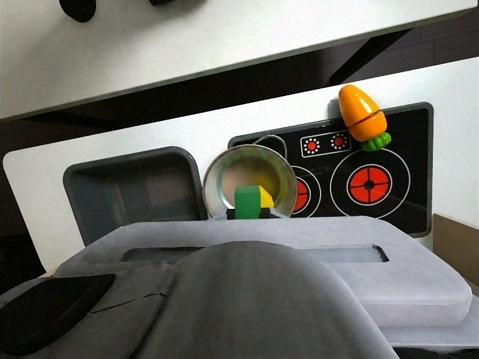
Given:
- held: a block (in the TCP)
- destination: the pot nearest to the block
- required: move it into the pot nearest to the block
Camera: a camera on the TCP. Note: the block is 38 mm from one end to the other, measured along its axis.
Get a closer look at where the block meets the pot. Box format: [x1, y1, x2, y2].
[160, 140, 330, 310]
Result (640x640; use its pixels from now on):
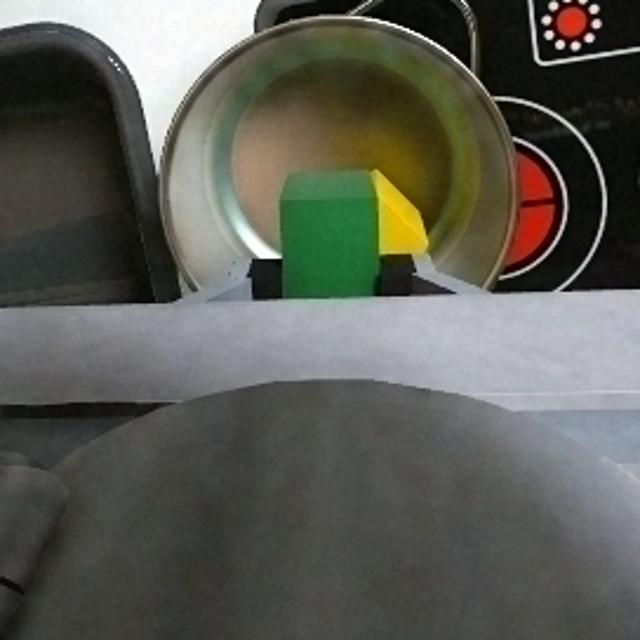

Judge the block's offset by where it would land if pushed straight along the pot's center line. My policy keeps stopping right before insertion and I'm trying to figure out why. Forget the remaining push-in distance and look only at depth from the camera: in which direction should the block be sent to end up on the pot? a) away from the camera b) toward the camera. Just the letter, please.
b

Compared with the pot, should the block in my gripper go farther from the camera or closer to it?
It should go closer to the camera.

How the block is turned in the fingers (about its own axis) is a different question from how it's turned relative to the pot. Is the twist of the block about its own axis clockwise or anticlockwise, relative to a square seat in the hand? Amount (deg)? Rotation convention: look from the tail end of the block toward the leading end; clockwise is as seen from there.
0°

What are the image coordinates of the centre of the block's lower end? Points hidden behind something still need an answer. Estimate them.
(330, 227)

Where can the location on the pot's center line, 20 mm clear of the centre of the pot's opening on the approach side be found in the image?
(331, 217)

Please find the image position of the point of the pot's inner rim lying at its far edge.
(307, 356)

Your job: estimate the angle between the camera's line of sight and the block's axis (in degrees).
16°

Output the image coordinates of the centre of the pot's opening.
(334, 200)

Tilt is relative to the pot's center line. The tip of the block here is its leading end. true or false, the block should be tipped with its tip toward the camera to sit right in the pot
true

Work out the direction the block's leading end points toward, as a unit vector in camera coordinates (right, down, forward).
[0.05, -0.16, 0.99]

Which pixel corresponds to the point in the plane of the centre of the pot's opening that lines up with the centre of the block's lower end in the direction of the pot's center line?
(331, 221)

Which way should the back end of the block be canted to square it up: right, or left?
It should be canted left.

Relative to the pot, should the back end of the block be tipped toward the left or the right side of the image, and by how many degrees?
Toward the left side, 3 degrees
